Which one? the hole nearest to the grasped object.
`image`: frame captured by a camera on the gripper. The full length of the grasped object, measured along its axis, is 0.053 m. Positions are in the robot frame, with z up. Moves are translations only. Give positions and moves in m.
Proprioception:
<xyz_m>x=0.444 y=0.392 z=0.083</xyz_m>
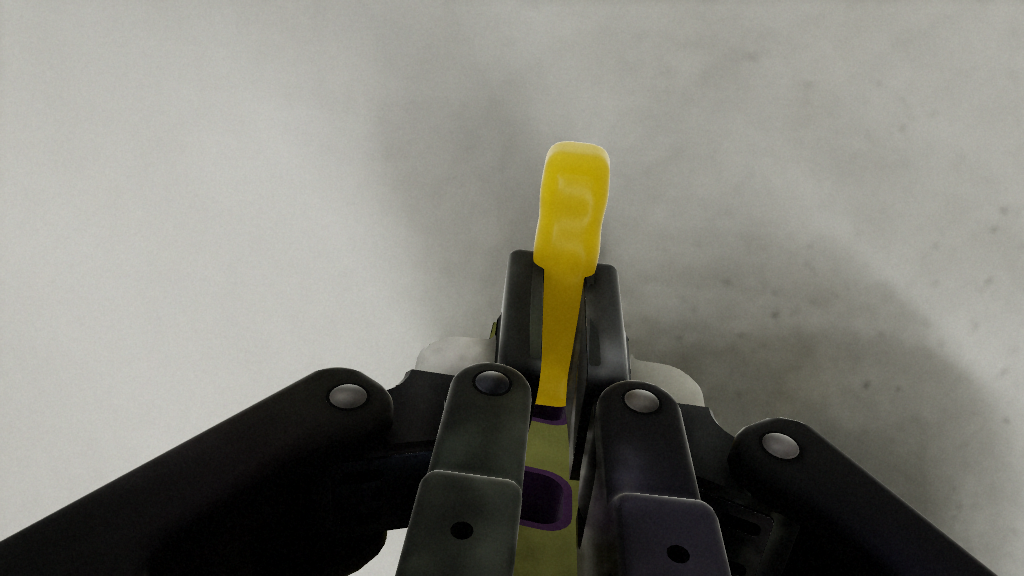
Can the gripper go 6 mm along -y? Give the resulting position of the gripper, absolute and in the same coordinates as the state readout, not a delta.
x=0.444 y=0.386 z=0.083
